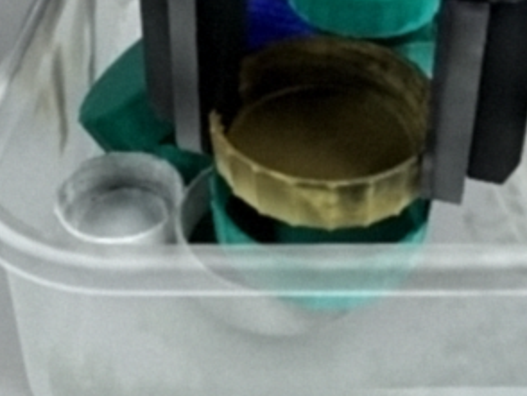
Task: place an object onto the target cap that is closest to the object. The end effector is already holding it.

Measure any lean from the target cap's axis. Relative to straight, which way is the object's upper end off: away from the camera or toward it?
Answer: Its upper end is off toward the camera.

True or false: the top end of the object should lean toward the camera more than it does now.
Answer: False

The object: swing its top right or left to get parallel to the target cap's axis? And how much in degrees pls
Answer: right, 2 deg

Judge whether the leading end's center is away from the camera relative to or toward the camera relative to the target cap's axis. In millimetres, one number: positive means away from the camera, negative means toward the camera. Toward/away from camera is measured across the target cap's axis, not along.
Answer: -0.1
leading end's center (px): (321, 146)
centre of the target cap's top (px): (320, 181)
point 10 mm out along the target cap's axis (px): (322, 139)
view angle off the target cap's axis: 49 deg
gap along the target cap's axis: 8.3 mm
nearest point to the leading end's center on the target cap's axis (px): (322, 146)
